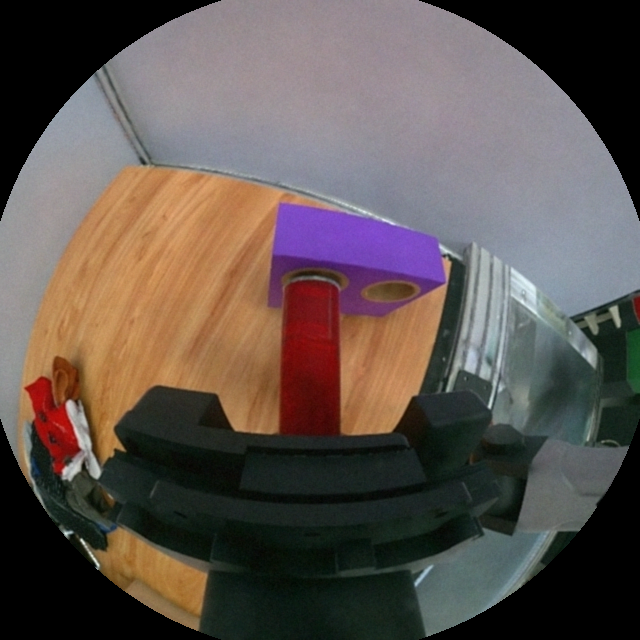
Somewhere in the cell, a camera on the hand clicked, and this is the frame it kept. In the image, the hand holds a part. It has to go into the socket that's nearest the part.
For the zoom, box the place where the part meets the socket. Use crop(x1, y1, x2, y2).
crop(180, 210, 430, 460)
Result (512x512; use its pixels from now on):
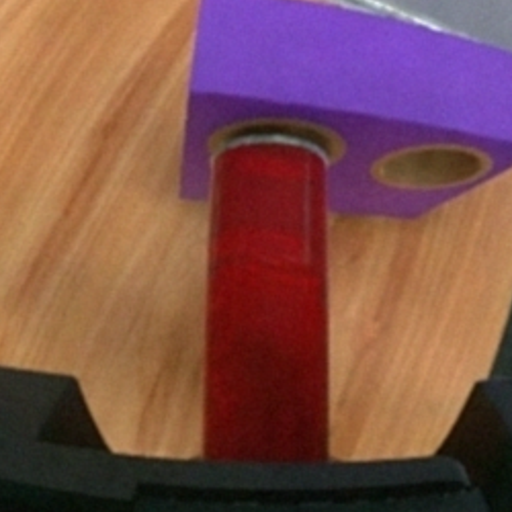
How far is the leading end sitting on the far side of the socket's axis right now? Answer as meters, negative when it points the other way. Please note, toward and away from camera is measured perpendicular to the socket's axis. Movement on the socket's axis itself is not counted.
-0.0050
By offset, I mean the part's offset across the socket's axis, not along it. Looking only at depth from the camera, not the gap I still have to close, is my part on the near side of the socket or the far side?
It's on the near side.
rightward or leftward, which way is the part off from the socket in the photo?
leftward
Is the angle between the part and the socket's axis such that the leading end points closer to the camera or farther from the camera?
Farther
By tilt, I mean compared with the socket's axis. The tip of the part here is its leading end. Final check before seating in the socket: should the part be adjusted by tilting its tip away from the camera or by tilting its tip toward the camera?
It should be adjusted by tilting its tip 2.7° toward the camera.
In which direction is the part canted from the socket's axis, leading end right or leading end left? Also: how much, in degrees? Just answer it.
Left, 0.6°
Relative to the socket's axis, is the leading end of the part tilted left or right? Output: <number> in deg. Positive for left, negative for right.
0.6
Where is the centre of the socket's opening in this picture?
(276, 149)
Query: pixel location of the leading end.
(269, 161)
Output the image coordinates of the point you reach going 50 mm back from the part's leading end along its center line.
(266, 306)
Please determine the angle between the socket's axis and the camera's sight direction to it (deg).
66.8°
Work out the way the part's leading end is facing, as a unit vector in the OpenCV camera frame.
[0.01, -0.96, 0.29]
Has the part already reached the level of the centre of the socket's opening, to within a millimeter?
No
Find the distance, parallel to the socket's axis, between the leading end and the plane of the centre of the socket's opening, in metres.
0.0067 m
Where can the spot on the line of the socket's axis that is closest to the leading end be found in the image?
(275, 166)
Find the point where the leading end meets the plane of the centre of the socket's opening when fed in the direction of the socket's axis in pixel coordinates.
(270, 143)
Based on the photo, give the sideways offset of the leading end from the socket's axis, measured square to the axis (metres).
0.0055 m
